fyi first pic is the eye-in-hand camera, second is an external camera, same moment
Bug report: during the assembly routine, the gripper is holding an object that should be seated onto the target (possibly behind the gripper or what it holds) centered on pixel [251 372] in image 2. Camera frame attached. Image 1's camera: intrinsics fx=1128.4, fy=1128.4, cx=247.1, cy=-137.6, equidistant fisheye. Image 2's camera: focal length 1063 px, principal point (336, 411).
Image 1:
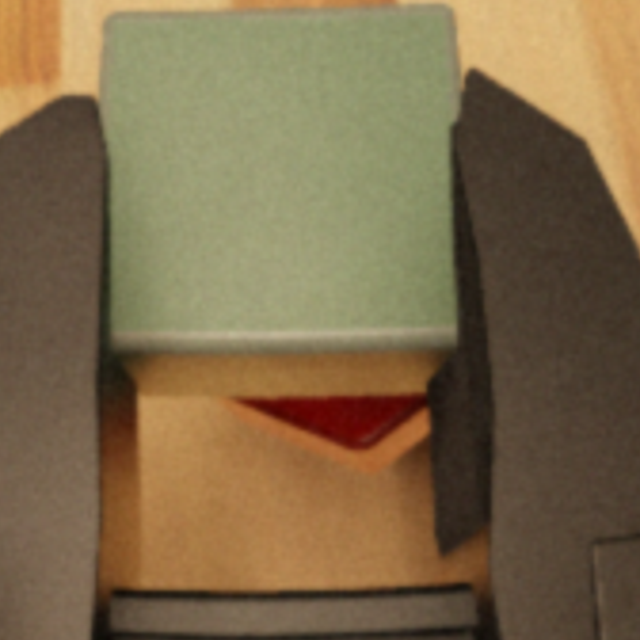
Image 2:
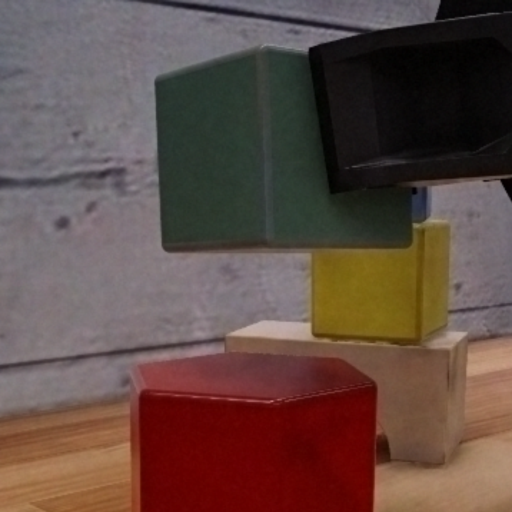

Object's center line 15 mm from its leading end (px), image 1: (279, 216)
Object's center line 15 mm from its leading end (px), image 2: (284, 155)
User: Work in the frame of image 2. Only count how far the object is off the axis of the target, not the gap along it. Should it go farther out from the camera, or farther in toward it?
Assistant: Farther out from the camera, 1 mm.
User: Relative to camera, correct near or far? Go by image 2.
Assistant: Far
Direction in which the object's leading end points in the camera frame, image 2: [0.01, 0.99, 0.13]
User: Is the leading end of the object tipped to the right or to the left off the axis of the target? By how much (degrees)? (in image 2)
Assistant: 1 degree right
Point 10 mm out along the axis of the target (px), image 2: (251, 311)
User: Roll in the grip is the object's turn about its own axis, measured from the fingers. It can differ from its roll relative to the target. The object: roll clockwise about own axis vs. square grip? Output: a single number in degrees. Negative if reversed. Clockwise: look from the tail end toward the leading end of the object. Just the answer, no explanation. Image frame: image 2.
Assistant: 0
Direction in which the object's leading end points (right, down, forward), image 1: [0.06, 0.56, 0.82]
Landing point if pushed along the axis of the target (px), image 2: (285, 373)
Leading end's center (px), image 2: (286, 251)
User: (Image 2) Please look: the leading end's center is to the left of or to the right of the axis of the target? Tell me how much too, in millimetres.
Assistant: 5 mm right
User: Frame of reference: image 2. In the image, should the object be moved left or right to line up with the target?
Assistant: Left
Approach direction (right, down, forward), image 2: [-0.02, 0.97, 0.22]
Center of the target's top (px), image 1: (338, 272)
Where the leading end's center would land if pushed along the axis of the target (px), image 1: (305, 304)
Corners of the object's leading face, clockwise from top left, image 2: (158, 253), (267, 248), (416, 249), (300, 253)
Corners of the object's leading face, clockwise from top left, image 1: (143, 126), (423, 120), (439, 394), (132, 398)
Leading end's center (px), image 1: (284, 257)
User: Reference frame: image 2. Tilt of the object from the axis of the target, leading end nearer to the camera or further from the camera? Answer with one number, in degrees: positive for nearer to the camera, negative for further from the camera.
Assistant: 6
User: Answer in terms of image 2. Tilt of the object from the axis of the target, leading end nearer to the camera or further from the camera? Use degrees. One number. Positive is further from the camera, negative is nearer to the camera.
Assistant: -6
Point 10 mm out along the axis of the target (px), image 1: (331, 248)
